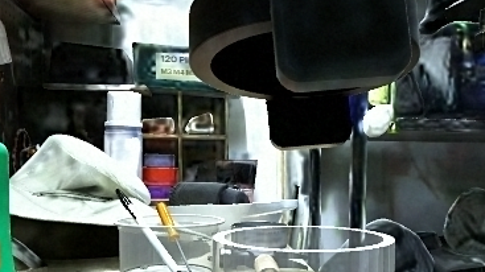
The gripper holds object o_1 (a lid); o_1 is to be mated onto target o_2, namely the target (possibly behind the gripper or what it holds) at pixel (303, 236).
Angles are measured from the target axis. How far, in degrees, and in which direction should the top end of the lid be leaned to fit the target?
3° to the right
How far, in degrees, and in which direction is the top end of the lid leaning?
3° to the left
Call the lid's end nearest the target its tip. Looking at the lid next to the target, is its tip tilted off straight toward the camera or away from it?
Its tip is tilted off toward the camera.
